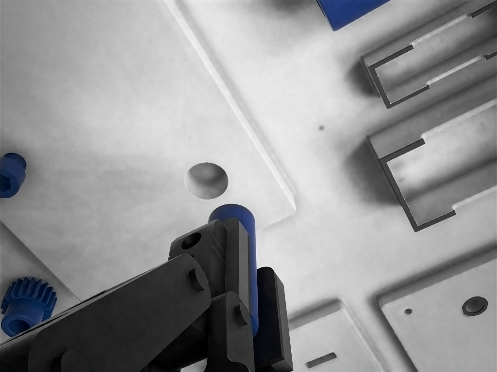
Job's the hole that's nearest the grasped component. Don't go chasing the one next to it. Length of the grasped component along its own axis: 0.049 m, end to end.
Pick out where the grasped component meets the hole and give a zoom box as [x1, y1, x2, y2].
[140, 140, 300, 300]
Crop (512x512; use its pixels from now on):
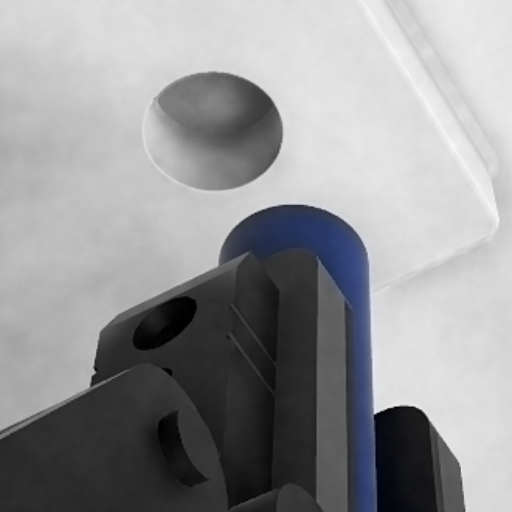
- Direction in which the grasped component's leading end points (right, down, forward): [-0.01, -0.52, 0.85]
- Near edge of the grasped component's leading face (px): (295, 201)
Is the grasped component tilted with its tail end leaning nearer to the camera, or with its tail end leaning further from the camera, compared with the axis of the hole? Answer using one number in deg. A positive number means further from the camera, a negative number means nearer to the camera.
0
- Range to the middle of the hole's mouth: 21.8 cm
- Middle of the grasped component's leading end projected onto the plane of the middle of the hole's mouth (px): (290, 121)
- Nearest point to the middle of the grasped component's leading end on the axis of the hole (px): (205, 277)
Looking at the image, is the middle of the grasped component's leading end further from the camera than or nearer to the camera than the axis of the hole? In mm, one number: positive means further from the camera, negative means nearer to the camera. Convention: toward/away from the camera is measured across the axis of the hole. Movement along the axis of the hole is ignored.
-1.8
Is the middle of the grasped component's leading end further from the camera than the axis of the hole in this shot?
No
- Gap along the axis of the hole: 30.1 mm
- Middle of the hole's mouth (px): (213, 133)
